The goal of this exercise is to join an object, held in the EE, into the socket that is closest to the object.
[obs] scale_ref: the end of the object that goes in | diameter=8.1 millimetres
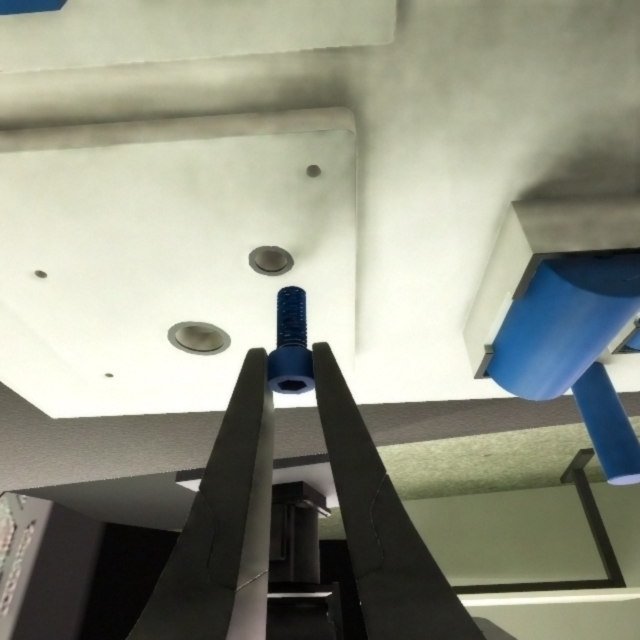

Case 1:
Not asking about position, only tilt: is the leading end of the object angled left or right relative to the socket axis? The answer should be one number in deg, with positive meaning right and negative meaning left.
-1
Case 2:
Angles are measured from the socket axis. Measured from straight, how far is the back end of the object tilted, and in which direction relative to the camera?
4°, away from the camera
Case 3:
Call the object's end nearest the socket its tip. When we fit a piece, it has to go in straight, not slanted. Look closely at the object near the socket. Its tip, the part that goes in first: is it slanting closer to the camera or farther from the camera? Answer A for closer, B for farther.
A
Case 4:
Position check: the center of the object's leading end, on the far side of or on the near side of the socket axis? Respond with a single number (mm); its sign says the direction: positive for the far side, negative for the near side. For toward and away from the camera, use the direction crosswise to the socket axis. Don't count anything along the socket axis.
3.3
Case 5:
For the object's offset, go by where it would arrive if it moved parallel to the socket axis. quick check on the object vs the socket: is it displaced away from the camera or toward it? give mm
away from the camera, 3.3 mm
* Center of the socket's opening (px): [270, 261]
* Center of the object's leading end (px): [291, 293]
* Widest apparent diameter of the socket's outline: 32 px
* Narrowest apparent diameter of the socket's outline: 22 px
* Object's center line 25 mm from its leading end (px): [292, 374]
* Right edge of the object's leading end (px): [306, 293]
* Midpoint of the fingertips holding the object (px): [286, 351]
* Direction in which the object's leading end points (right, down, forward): [-0.04, -0.85, 0.52]
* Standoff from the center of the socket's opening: 8.7 mm
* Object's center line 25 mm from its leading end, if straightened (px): [289, 371]
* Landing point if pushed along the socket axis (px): [292, 270]
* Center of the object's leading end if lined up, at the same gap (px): [269, 284]
